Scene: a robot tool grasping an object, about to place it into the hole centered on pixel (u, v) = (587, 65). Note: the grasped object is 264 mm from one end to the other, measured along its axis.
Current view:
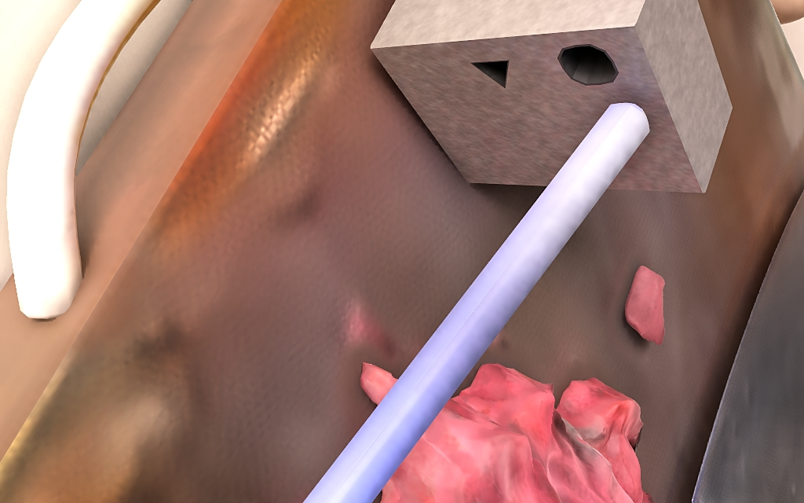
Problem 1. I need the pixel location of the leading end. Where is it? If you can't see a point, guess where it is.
(632, 115)

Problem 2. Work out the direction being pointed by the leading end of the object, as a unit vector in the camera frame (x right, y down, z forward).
[0.60, -0.73, 0.33]

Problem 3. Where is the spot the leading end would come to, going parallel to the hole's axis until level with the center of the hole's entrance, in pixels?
(637, 100)

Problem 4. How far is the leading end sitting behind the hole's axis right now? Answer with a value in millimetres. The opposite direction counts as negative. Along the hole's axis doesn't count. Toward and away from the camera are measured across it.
4.2

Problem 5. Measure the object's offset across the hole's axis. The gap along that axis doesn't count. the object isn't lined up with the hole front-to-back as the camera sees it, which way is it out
back, away from the camera

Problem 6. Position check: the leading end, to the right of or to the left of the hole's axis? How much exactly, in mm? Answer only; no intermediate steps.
9.3 mm right

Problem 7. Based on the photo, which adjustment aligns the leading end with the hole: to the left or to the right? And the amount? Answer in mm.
9.3 mm left

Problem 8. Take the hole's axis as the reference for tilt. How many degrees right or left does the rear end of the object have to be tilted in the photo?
13.7° right.

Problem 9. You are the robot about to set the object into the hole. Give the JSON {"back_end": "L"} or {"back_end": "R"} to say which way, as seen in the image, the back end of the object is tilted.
{"back_end": "L"}

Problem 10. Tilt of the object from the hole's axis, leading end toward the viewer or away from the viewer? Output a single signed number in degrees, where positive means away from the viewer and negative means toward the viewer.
0.3
